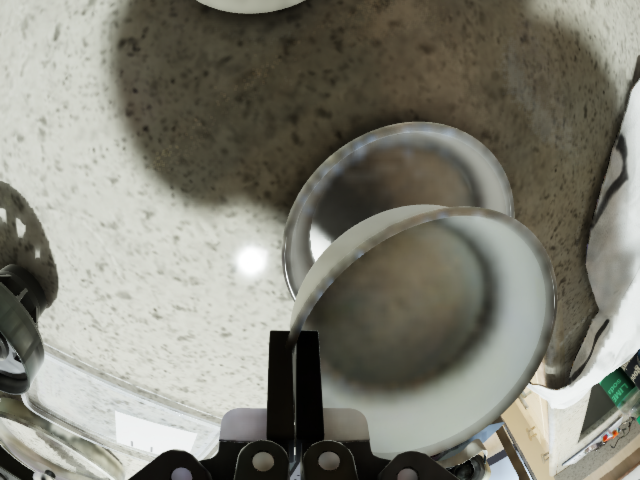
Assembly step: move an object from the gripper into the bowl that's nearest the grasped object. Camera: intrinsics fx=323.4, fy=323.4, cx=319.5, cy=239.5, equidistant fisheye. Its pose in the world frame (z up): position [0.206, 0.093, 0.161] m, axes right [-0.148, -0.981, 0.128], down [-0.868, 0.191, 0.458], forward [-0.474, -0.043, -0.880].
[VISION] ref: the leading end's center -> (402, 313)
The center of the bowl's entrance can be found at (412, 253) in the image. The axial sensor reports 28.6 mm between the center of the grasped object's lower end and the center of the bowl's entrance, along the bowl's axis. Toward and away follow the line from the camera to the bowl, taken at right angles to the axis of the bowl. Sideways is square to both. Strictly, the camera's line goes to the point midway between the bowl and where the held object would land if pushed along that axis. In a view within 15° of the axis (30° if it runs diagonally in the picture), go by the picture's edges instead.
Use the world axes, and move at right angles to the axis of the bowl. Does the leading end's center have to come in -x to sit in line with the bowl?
No

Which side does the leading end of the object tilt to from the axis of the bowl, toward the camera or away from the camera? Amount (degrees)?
10 degrees away

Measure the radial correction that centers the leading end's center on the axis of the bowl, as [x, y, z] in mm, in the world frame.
[11.8, -15.8, 0.0]

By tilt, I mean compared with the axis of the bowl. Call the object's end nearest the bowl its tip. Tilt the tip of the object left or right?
Right

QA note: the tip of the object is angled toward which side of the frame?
Left

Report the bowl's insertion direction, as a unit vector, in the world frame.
[0.00, 0.00, -1.00]

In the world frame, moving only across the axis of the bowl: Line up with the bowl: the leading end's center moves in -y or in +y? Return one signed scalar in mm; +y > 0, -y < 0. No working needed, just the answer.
-15.8

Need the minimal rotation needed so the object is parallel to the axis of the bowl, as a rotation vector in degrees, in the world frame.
[-2, -12, 0]

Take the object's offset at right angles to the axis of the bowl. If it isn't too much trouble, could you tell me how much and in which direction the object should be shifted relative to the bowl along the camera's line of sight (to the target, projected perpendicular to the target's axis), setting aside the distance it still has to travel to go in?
4.1 mm toward the camera

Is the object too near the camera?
No

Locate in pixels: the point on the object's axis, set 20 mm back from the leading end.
(419, 335)

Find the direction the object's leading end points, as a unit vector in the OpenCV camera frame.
[-0.13, -0.25, 0.96]

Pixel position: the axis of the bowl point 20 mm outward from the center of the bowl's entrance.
(427, 274)

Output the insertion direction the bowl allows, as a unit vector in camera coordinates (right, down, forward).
[-0.13, -0.46, 0.88]

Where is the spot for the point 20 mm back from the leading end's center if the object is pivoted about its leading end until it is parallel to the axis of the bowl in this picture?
(417, 343)

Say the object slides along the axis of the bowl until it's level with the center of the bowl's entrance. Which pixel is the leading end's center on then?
(384, 278)
